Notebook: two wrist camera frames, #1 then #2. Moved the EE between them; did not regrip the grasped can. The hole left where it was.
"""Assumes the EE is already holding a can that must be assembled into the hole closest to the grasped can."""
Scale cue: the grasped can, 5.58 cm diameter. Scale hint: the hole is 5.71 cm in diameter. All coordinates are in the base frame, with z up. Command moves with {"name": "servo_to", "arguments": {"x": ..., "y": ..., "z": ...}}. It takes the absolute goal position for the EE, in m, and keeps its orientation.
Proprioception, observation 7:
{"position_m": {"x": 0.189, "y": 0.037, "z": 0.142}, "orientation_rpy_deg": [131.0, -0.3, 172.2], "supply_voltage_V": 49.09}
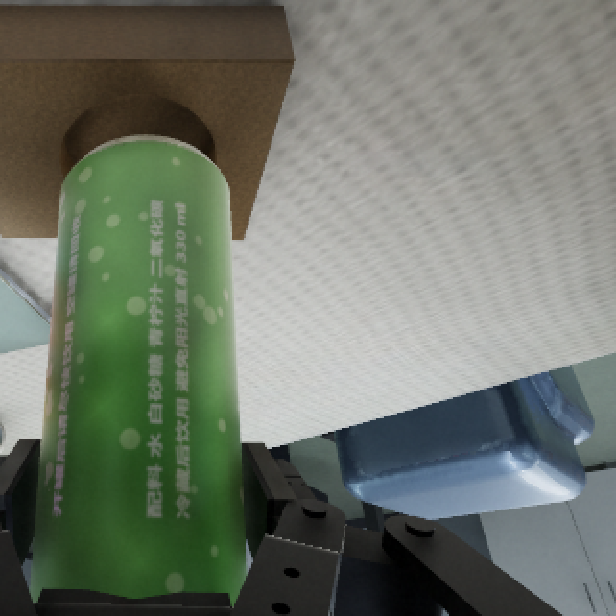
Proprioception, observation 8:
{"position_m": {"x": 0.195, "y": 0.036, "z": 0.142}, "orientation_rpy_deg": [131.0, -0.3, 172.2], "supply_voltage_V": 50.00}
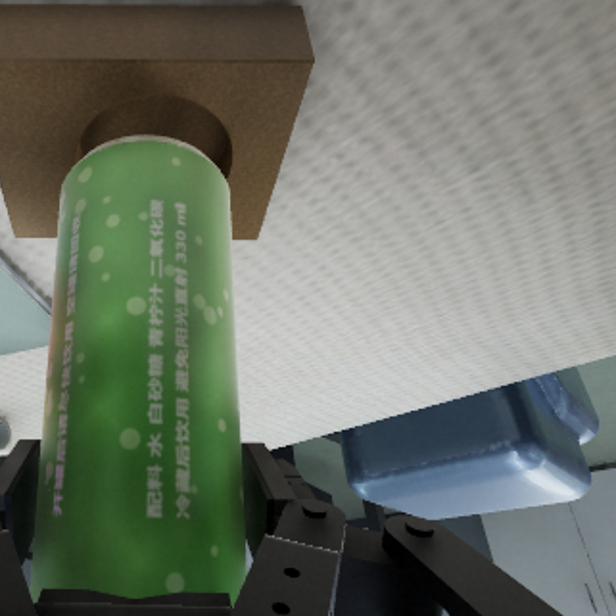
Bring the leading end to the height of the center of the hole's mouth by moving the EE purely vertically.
{"name": "servo_to", "arguments": {"x": 0.195, "y": 0.036, "z": 0.124}}
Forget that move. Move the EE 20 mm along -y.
{"name": "servo_to", "arguments": {"x": 0.195, "y": 0.016, "z": 0.142}}
